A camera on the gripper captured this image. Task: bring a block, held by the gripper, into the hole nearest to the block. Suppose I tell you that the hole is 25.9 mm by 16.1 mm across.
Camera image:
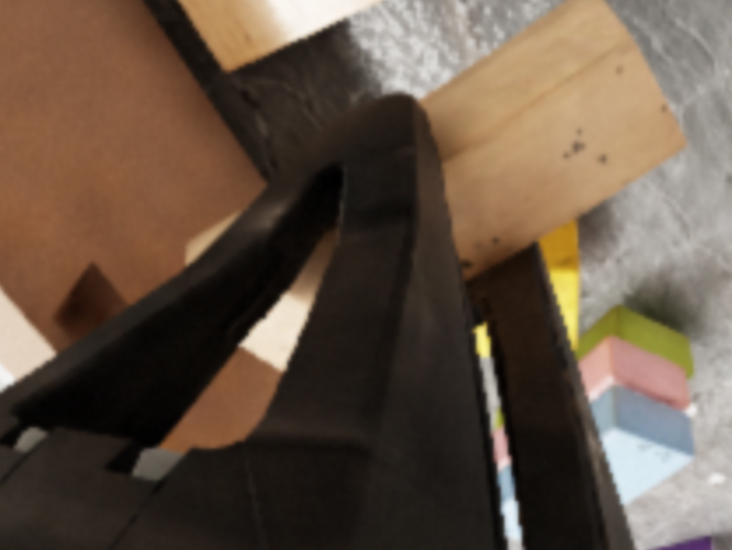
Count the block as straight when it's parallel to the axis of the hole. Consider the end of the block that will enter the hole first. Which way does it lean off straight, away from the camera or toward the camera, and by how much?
Toward the camera, 3°
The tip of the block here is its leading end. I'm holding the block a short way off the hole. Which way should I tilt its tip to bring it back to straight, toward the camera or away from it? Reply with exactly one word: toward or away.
away
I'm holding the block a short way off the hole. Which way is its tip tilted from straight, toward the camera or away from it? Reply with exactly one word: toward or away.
toward
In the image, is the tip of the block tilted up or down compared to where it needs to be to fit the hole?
down
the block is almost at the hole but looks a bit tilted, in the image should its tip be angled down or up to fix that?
its tip should be angled up.
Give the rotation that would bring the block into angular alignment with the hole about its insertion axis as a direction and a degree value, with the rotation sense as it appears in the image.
clockwise 16 deg
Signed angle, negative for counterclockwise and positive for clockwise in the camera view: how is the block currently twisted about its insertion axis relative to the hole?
-16°
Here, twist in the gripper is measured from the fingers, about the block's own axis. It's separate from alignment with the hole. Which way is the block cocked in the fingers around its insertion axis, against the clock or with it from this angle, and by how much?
Against the clock, 7°
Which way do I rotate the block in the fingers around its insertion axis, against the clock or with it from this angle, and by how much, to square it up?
With the clock, 7°
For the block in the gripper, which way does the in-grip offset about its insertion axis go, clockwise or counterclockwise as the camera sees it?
counterclockwise
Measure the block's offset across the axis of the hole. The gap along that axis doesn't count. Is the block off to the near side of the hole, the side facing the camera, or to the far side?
far
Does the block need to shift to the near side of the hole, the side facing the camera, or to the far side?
near
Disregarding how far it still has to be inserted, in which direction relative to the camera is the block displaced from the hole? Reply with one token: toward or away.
away
